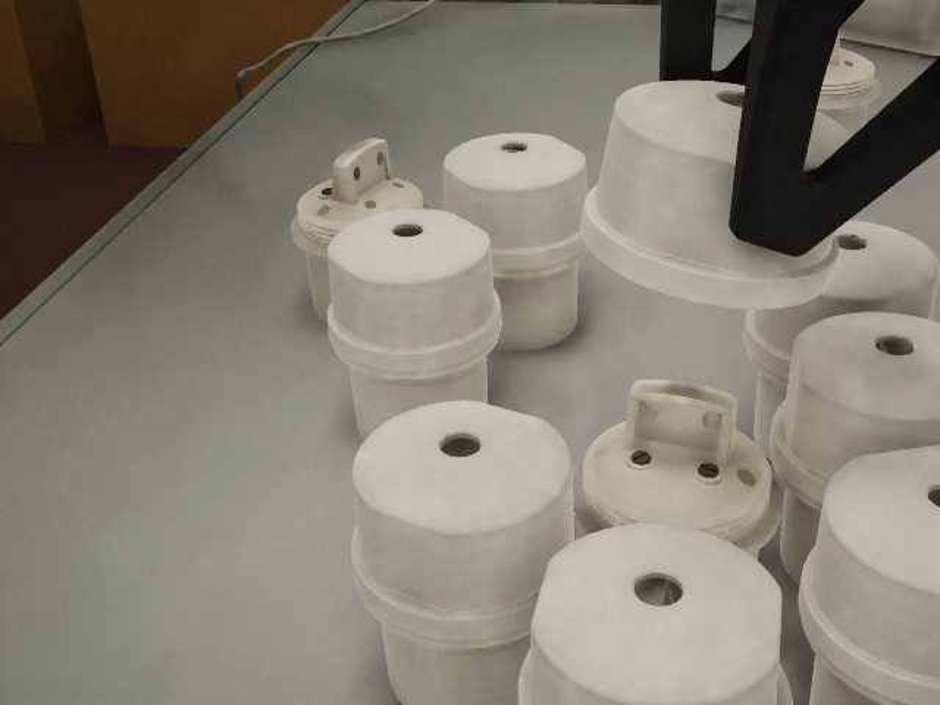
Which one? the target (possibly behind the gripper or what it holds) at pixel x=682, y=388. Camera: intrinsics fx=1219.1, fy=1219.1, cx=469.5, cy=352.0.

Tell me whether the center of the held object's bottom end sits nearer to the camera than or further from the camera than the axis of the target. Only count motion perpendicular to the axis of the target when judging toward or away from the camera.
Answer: nearer
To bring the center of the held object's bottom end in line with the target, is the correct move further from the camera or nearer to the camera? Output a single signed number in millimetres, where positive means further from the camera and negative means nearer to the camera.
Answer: +9
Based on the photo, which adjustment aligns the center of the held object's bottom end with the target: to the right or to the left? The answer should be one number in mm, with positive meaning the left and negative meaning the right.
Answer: +3
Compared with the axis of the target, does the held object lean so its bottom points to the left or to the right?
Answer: left
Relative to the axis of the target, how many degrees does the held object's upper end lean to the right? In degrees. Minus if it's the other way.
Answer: +9.1
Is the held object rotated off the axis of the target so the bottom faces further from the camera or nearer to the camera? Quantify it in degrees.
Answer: nearer, 2.8°
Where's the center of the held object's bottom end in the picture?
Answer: [704, 248]
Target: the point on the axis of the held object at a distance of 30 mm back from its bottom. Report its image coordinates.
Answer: [739, 105]
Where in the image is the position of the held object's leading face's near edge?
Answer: [702, 305]
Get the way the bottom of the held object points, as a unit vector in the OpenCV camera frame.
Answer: [-0.12, 0.85, 0.50]
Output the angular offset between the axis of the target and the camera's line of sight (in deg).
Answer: 56.8°
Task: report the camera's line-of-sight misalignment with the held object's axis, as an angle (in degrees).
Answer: 66.4°
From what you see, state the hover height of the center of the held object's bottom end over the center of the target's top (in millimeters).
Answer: 39 mm
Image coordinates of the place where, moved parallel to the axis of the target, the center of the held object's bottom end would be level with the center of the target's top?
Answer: [694, 411]
